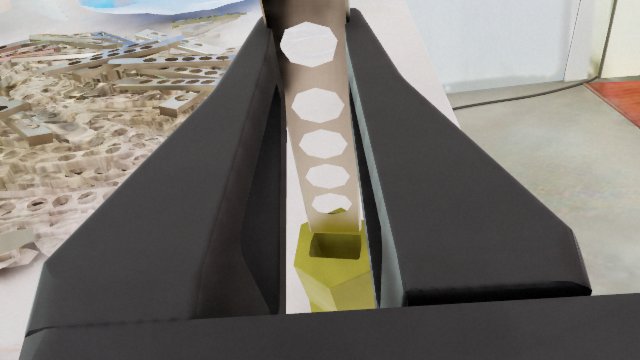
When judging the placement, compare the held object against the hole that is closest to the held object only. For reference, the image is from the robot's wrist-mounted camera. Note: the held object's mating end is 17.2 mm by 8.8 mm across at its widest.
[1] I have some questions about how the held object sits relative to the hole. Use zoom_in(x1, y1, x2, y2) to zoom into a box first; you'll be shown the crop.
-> zoom_in(210, 80, 450, 320)
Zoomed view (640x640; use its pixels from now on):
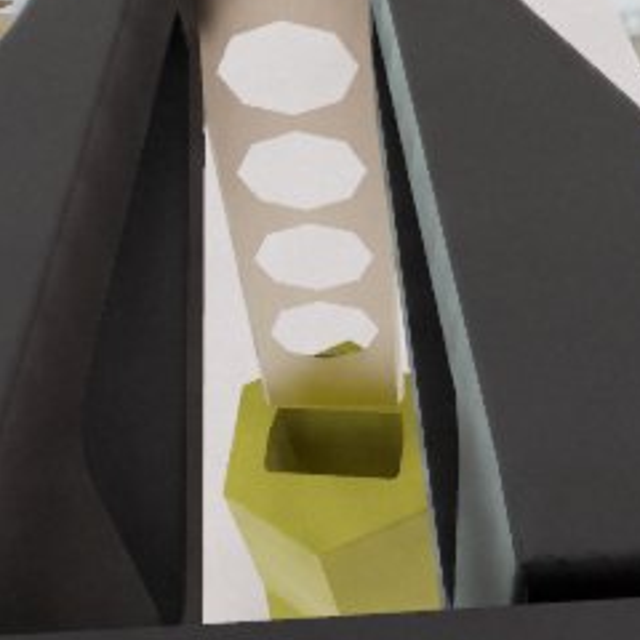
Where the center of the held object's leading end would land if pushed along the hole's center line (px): (345,418)
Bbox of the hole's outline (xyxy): [262, 406, 406, 479]
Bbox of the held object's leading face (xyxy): [267, 353, 403, 410]
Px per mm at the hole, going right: 7.7
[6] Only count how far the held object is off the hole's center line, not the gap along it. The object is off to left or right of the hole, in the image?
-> Right
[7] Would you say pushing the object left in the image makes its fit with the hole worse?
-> No
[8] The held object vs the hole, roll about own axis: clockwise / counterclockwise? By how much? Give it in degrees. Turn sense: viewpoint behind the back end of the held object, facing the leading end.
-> 6 deg counterclockwise
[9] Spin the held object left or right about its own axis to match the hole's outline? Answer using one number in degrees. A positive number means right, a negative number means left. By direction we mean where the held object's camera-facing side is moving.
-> -6
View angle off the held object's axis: 31 deg
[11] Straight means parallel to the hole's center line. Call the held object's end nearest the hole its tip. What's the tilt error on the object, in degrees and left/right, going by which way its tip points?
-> 4° left
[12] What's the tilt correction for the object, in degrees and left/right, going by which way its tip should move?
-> 4° right
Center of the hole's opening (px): (334,442)
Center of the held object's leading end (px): (335,381)
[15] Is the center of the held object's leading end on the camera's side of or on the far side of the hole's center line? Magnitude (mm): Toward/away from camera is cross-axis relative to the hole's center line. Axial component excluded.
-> 3.0 mm to the far side
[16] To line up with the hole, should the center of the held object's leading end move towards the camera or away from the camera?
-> Towards
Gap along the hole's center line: 9.7 mm
